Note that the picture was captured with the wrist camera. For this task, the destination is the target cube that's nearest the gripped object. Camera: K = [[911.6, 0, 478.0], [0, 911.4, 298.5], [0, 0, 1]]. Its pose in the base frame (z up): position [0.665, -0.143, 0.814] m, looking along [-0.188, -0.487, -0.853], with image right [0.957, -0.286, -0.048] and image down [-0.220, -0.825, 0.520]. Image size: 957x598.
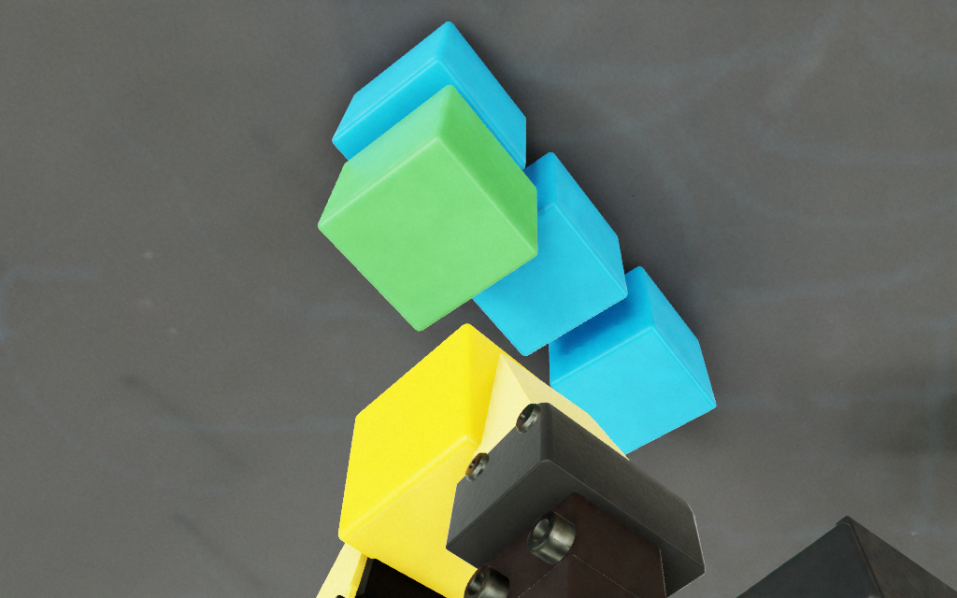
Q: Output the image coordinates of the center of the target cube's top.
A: (538, 284)
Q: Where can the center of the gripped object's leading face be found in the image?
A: (468, 413)
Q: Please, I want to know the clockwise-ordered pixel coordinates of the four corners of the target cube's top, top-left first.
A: (445, 271), (554, 200), (630, 297), (524, 360)
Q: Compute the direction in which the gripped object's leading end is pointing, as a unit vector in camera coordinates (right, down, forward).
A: [-0.01, -0.55, 0.84]
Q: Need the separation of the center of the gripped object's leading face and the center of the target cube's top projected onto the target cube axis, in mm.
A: 48 mm
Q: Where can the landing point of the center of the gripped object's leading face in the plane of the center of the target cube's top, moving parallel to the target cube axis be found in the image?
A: (480, 283)
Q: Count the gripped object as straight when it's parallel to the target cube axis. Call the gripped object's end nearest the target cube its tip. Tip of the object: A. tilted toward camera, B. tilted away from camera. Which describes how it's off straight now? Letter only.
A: A
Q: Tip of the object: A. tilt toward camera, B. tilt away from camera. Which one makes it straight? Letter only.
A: B
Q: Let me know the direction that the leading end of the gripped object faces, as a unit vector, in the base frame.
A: [-0.05, 0.05, -1.00]
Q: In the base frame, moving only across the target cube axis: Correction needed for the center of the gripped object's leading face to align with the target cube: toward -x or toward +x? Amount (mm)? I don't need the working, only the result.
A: +x, 13 mm
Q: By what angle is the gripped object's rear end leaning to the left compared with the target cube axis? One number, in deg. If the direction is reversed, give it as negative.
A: -4
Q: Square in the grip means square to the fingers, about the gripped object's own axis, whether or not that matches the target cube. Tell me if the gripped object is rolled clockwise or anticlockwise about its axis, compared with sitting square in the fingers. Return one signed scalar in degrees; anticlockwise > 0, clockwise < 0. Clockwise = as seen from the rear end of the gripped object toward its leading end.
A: -7
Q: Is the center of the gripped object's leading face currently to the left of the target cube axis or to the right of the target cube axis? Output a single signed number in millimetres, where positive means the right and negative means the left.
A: -13
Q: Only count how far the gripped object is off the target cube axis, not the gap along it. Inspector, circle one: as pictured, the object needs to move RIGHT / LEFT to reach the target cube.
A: Right
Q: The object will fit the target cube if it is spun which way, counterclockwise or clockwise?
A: clockwise
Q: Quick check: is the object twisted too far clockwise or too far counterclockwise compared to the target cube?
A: counterclockwise
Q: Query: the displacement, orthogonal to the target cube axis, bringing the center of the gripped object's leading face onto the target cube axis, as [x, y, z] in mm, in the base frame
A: [12.7, -3.8, 0.0]
